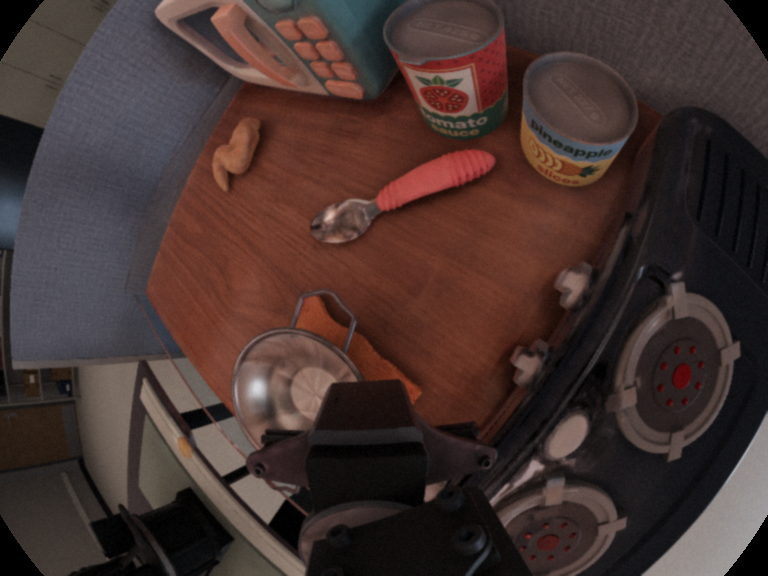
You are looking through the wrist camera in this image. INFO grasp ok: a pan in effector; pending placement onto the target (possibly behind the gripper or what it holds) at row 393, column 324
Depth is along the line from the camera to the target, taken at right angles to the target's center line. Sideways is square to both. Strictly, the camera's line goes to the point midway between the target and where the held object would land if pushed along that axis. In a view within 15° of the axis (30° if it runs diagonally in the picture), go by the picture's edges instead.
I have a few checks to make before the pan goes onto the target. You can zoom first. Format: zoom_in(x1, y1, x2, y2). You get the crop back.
zoom_in(190, 220, 510, 540)
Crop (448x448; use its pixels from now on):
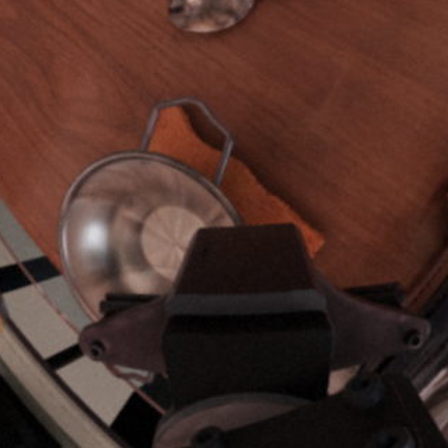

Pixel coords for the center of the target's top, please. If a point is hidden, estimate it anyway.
(188, 242)

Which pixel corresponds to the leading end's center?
(176, 244)

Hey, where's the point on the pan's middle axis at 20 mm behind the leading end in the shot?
(157, 258)

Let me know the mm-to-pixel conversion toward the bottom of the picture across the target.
2.0

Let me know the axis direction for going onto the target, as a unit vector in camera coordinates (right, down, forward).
[0.35, 0.07, 0.93]

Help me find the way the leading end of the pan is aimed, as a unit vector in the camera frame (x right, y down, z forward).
[0.23, 0.00, 0.97]

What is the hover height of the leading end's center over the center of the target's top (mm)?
9.2

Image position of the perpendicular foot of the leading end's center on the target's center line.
(178, 247)

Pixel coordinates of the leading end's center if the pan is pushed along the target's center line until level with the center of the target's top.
(186, 240)

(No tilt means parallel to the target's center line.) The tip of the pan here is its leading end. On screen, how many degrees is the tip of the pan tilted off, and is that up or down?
6.9°, up

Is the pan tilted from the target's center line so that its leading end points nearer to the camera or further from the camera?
Further

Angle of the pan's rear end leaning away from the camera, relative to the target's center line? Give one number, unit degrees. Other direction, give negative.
-4.8
